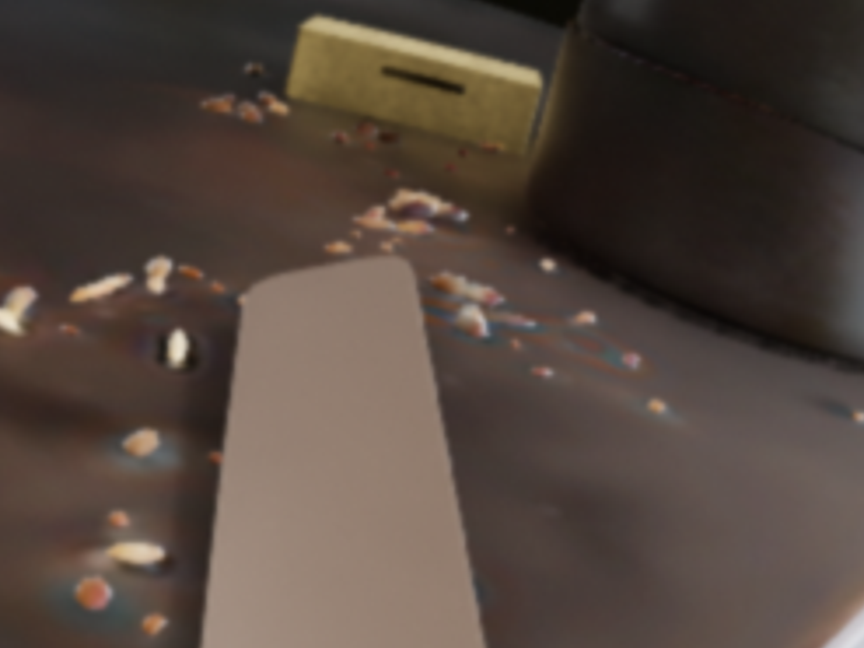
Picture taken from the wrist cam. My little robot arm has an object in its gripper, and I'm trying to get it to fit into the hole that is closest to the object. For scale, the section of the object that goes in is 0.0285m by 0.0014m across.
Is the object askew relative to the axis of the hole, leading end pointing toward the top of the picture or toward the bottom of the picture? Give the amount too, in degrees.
Up, 7°

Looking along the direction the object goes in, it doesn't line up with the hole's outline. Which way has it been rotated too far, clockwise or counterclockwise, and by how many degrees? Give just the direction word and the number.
counterclockwise 23

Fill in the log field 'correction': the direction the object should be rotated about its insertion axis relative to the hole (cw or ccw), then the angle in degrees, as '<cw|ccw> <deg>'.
cw 23

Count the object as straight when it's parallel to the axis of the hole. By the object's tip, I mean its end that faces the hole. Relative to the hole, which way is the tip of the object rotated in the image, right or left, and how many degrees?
Left, 8 degrees

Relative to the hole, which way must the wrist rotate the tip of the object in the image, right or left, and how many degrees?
Right, 8 degrees

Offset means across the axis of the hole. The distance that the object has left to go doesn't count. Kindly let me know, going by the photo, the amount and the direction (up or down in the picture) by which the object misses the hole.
Up, 3 mm

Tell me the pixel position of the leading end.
[327, 268]

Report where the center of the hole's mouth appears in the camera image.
[423, 80]

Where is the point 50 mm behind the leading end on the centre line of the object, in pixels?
[331, 431]

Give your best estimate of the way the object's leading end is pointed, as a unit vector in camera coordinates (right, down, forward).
[-0.09, -0.49, 0.87]

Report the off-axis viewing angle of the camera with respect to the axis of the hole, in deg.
9°

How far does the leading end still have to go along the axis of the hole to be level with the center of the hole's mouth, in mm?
Unclear from nearly end-on: about 205 to 248 mm. A look from the side would help.

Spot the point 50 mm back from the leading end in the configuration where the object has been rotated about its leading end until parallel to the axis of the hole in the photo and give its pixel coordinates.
[274, 387]

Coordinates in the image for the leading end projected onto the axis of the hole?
[339, 284]
